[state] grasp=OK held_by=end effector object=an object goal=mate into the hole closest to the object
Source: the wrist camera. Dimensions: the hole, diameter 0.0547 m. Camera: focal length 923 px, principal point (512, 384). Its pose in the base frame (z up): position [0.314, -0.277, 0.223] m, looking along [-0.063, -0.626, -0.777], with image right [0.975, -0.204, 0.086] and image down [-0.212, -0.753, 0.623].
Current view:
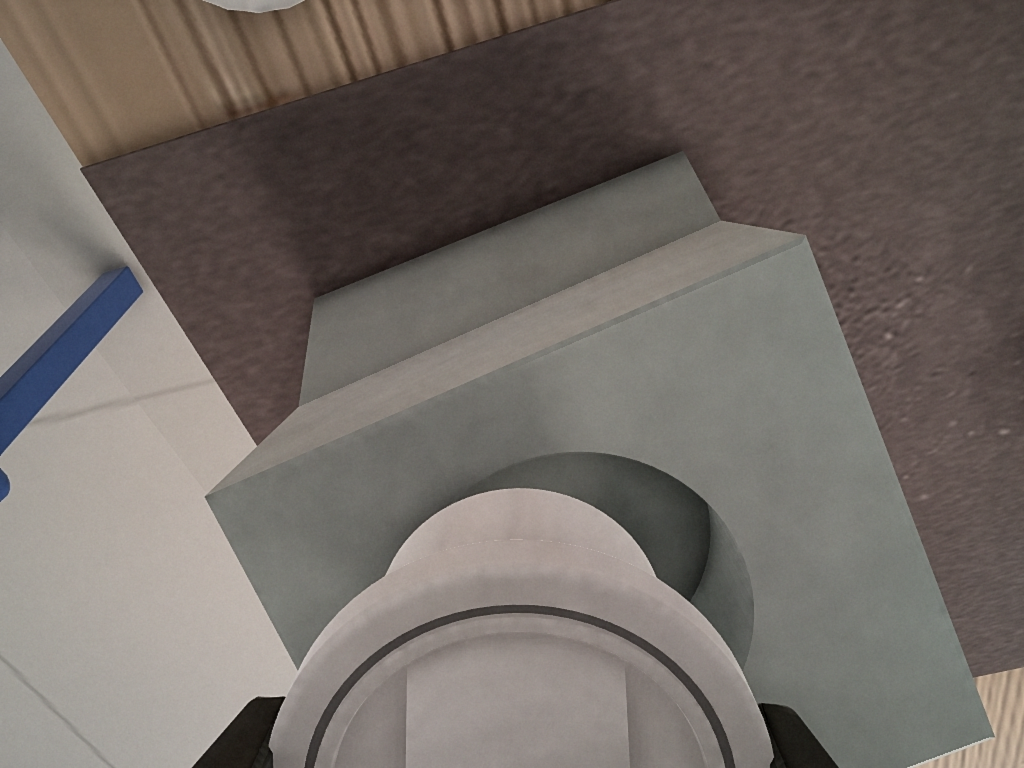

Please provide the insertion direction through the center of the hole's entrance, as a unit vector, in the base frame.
[0.00, -0.46, -0.89]
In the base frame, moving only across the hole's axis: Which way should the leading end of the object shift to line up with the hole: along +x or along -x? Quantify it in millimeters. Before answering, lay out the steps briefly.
Move right ≈ 8.4 mm, along [0.99, -0.15, 0.08]
Move to the far side ≈ 8.2 mm, along [-0.16, -0.88, 0.45]
x: 8.4 × 0.99 + 8.2 × -0.16 = 7.0 mm
Answer: +x, 7.0 mm
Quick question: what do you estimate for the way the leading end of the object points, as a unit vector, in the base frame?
[-0.01, -0.46, -0.89]
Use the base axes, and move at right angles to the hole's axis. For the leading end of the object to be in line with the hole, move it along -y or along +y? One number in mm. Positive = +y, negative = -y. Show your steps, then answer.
Move right ≈ 8.4 mm, along [0.99, -0.15, 0.08]
Move to the far side ≈ 8.2 mm, along [-0.16, -0.88, 0.45]
y: 8.4 × -0.15 + 8.2 × -0.88 = -8.5 mm
Answer: -8.5
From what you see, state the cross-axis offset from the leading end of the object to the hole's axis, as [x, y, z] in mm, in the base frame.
[7.0, -8.4, 4.4]
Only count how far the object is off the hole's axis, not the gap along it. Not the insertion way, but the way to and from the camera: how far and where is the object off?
8.2 mm too close to the camera
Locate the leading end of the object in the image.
(520, 624)
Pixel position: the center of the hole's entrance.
(578, 620)
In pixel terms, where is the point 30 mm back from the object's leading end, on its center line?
(519, 755)
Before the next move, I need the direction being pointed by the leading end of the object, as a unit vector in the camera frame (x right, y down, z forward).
[0.01, -0.21, 0.98]
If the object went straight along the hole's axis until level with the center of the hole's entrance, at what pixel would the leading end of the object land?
(521, 573)
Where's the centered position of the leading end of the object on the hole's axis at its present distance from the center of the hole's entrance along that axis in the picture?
(584, 676)
